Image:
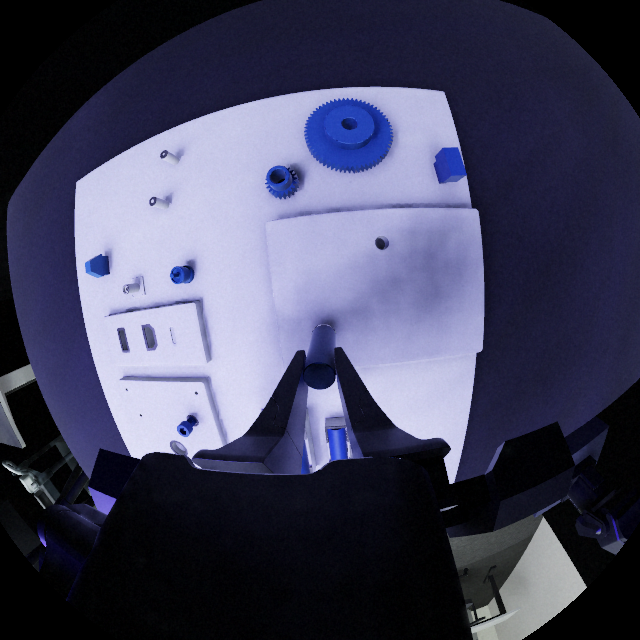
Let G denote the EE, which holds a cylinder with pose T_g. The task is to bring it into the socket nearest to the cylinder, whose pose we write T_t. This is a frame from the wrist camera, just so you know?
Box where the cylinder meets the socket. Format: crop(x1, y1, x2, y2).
crop(270, 300, 370, 400)
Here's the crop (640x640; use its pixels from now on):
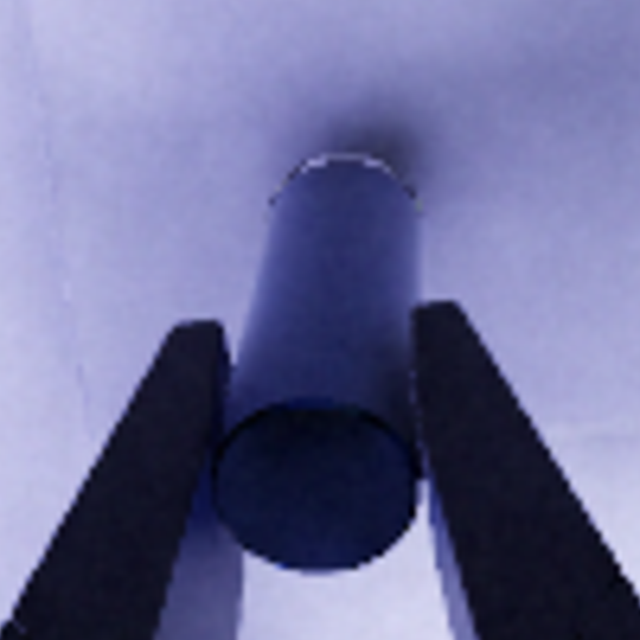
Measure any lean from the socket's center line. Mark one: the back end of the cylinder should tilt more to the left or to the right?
left
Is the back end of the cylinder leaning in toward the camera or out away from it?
away
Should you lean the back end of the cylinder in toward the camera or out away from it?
toward
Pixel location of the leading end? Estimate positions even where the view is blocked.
(345, 230)
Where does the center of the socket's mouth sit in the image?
(345, 233)
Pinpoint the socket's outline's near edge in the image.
(360, 156)
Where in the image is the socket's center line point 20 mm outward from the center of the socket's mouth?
(334, 290)
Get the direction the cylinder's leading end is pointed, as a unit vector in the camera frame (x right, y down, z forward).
[0.06, -0.35, 0.94]
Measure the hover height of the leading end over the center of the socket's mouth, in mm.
4.4 mm
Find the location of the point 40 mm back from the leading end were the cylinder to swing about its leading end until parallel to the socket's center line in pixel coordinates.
(319, 363)
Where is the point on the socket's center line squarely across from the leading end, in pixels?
(343, 245)
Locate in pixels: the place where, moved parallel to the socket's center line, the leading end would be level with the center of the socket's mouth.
(347, 219)
